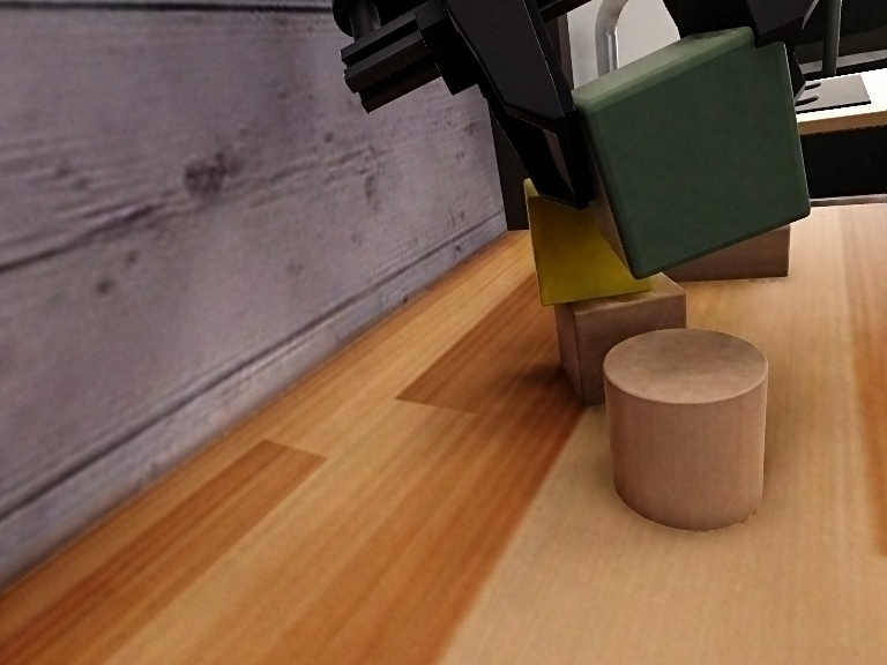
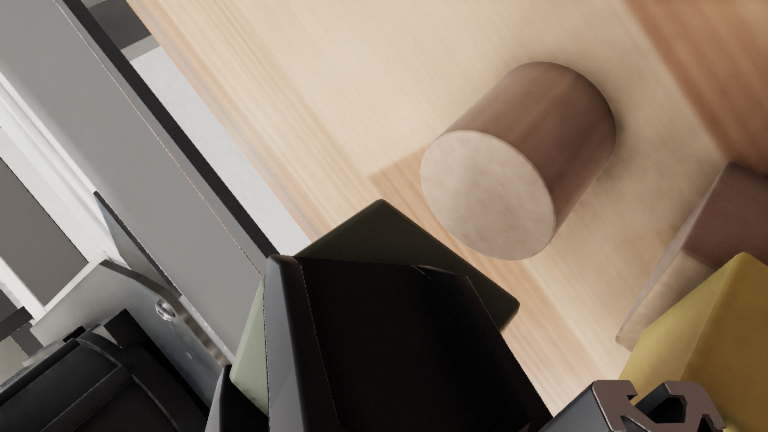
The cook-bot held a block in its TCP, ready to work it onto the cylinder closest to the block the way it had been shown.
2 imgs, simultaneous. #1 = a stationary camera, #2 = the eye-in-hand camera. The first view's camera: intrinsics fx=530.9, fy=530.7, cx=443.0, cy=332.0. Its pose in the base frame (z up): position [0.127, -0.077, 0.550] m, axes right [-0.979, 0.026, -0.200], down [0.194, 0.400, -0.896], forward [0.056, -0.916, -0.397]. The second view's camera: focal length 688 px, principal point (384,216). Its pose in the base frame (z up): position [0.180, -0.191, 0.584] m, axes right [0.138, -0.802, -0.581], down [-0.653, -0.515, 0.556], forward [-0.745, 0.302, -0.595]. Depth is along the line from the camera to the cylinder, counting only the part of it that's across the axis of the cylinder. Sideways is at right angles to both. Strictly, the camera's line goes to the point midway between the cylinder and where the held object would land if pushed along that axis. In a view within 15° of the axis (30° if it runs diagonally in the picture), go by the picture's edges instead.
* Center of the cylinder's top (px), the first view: (680,360)
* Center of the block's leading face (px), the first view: (689,226)
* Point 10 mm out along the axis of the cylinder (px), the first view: (679,312)
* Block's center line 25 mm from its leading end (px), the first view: (651,82)
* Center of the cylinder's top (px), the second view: (483,199)
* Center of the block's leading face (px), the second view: (418,302)
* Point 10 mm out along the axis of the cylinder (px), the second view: (455,230)
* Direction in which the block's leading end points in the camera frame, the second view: [0.54, -0.40, 0.74]
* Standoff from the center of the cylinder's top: 24.7 mm
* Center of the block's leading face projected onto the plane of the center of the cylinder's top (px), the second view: (491,218)
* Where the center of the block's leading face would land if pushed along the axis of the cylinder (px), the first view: (691,350)

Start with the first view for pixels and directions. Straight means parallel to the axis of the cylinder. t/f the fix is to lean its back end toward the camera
false

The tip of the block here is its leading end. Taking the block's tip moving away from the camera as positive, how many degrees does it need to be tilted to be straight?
-5°

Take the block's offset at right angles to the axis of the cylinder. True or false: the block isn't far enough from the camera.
False

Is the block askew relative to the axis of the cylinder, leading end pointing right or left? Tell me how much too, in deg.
Right, 12°

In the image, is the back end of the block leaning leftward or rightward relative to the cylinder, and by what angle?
Leftward, 12°
